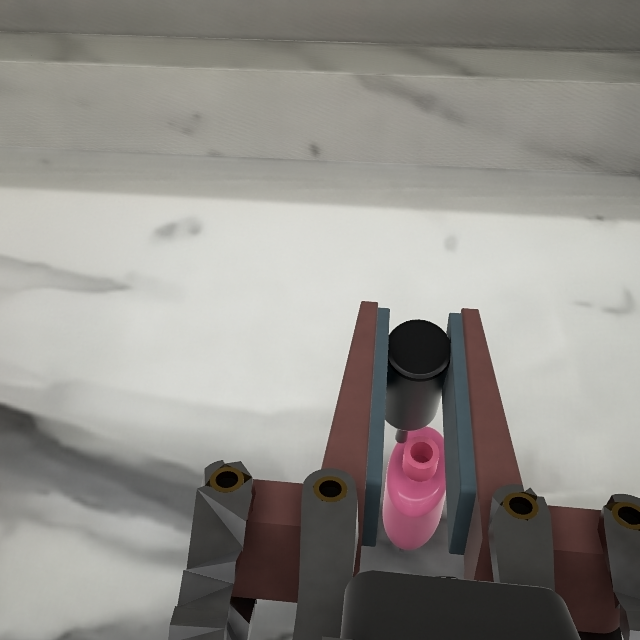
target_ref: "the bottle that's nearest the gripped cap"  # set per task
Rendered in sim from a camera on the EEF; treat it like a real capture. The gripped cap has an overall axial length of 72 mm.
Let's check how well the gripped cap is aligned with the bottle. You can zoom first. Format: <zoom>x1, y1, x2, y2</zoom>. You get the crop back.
<zoom>350, 390, 450, 490</zoom>
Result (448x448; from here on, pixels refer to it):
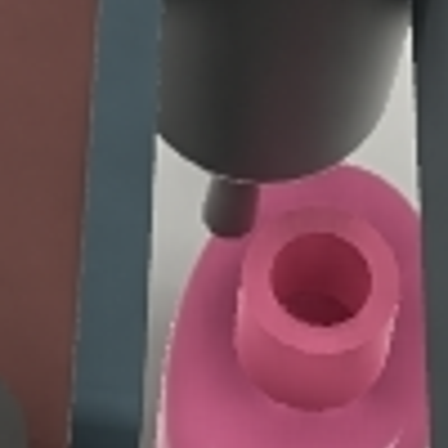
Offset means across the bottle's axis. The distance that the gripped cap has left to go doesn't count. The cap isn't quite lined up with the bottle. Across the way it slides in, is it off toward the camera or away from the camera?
away
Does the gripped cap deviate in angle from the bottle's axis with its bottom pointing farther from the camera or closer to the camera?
Farther
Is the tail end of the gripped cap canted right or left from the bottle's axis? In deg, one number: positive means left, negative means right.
-2
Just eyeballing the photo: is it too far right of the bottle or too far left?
It's too far left.
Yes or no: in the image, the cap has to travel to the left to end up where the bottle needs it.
No
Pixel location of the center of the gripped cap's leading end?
(229, 212)
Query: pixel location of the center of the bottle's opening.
(320, 279)
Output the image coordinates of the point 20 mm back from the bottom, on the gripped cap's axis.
(247, 124)
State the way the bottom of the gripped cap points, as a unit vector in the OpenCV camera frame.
[0.04, 0.43, 0.90]
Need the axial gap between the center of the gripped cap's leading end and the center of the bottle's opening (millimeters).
1.0
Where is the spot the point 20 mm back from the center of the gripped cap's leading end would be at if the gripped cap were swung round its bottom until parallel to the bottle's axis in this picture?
(243, 87)
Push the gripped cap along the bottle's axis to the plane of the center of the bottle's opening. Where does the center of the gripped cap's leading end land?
(229, 218)
